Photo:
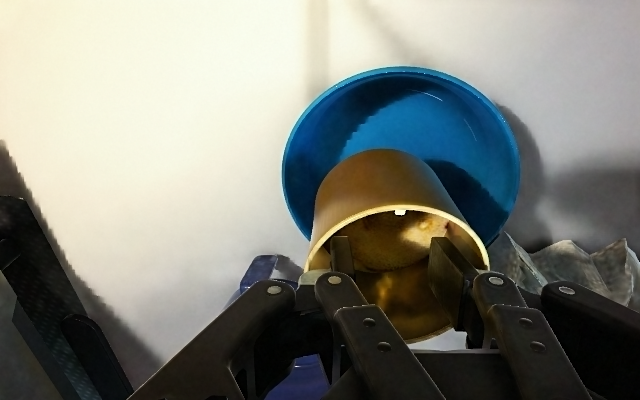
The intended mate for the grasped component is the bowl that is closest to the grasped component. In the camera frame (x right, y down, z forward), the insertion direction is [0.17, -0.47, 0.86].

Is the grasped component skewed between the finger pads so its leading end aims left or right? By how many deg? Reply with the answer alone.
1.5 deg right

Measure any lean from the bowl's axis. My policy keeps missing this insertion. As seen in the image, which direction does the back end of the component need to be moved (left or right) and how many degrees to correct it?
Left, 8.7 degrees

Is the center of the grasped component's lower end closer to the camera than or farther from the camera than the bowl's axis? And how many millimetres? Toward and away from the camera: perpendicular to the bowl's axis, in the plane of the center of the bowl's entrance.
8.2 mm farther

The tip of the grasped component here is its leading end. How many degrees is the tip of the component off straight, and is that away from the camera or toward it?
3.1°, toward the camera

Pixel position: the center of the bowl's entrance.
(394, 187)

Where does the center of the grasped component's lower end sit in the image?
(378, 207)

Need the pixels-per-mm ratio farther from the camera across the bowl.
1.8

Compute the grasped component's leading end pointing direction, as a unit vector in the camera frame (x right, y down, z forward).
[0.01, -0.52, 0.85]

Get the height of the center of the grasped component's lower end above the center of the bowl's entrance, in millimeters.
6.9

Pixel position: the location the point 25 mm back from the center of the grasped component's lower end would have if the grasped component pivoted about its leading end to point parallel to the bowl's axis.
(376, 235)

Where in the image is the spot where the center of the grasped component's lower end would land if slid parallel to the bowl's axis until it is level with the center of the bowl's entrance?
(379, 201)

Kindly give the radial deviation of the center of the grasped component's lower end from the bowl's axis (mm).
11.0

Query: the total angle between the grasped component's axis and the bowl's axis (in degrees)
9.3
